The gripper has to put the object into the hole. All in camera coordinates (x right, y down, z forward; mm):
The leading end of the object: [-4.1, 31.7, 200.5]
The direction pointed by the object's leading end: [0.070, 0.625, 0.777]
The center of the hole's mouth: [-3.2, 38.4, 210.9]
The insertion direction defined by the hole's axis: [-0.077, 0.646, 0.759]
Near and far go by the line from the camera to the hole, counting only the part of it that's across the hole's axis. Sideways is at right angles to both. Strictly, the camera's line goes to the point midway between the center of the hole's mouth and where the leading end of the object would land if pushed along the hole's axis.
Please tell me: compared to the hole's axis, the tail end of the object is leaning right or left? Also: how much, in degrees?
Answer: Left, 8.3°
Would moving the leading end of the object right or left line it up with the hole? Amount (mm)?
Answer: Right, 1.7 mm
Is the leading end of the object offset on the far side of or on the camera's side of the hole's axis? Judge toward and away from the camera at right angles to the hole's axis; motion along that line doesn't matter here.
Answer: Camera's side
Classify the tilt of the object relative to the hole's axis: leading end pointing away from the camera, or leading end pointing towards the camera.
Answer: Away
